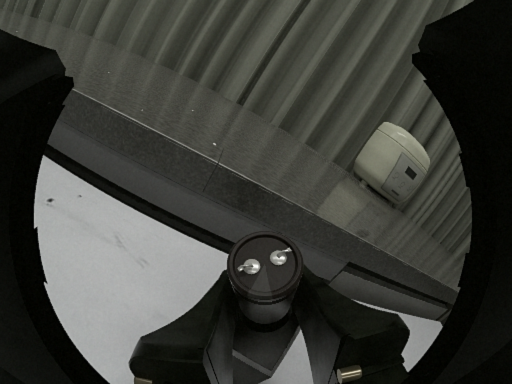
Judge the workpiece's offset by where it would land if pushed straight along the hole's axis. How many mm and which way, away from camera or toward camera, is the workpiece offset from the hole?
4 mm away from the camera.
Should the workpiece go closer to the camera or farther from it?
Closer
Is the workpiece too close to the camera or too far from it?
Too far
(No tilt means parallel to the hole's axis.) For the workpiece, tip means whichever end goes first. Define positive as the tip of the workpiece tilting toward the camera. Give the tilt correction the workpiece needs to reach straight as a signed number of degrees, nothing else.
9
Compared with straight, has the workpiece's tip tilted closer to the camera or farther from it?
Farther from the camera.
